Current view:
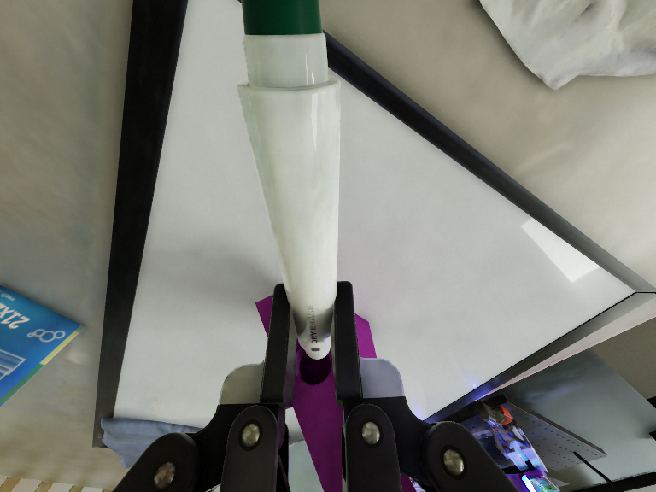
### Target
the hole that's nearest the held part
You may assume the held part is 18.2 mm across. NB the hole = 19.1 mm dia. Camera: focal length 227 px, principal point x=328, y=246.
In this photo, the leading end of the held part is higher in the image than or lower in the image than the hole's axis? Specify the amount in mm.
7 mm higher

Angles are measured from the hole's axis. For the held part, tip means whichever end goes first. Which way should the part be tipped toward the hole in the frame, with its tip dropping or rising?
rising

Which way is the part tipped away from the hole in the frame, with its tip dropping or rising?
dropping

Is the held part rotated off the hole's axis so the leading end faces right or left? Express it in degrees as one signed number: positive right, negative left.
+1

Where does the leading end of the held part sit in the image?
x=317, y=346

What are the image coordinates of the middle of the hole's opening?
x=312, y=362

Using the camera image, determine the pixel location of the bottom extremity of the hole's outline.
x=312, y=384

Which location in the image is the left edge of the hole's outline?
x=293, y=362

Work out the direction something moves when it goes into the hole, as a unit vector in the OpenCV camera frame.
[0.00, 0.53, 0.85]

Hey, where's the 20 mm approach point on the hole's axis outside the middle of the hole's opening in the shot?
x=310, y=358

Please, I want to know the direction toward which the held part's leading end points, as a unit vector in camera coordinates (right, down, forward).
[0.01, 0.71, 0.70]

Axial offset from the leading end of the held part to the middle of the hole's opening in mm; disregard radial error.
Unclear when looking along the axis: roughly 0 to 4 mm. A look from the side would settle it.
